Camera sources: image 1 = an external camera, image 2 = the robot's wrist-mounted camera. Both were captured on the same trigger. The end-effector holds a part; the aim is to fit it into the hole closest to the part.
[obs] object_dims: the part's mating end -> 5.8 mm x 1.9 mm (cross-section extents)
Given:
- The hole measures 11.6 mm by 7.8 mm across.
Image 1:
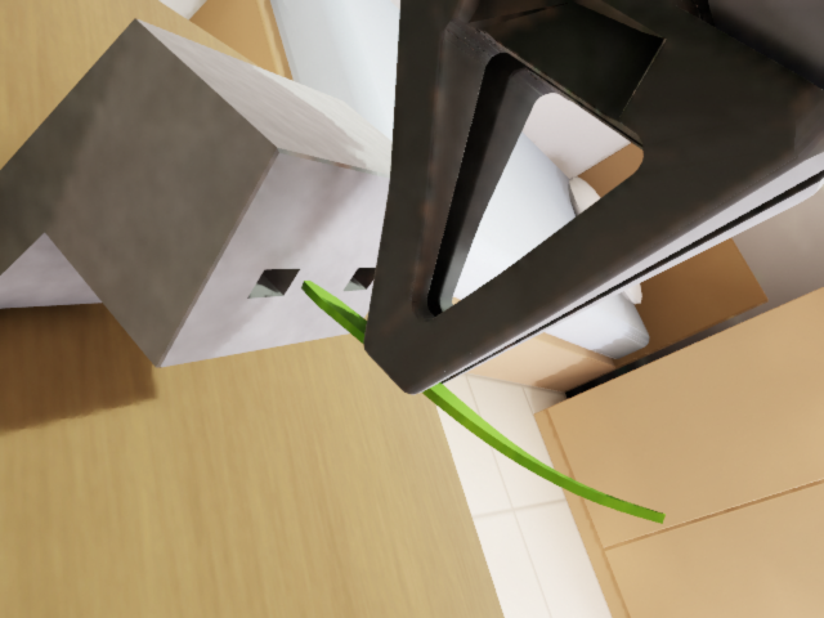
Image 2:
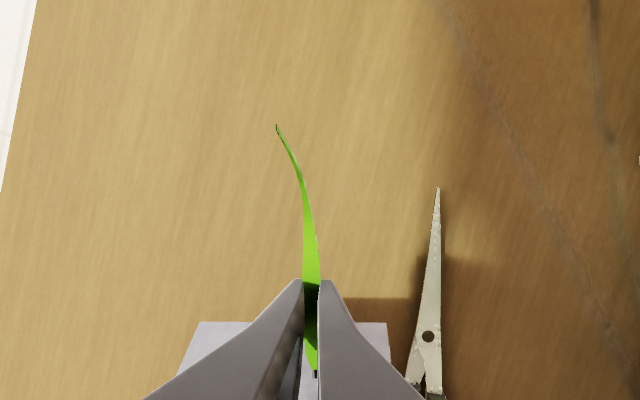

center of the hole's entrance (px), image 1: (274, 283)
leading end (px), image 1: (305, 284)
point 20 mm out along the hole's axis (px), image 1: (335, 345)
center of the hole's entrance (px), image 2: (330, 368)
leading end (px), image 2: (314, 366)
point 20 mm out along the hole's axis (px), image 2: (328, 321)
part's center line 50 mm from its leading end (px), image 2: (306, 242)
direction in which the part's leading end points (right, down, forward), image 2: [0.03, 0.83, 0.55]
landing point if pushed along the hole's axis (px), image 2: (315, 375)
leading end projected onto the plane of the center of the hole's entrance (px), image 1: (294, 273)
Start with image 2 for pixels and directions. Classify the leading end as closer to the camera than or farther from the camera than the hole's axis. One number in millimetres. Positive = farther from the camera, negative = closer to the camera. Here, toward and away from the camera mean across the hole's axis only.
-2
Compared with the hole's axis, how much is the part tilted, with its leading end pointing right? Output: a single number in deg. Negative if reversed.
0
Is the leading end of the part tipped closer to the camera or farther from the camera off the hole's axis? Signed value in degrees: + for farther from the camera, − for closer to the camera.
7
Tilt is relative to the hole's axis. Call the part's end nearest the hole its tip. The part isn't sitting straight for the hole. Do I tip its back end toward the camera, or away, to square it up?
Away
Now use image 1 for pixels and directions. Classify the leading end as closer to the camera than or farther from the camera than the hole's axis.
farther
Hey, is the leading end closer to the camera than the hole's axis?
no
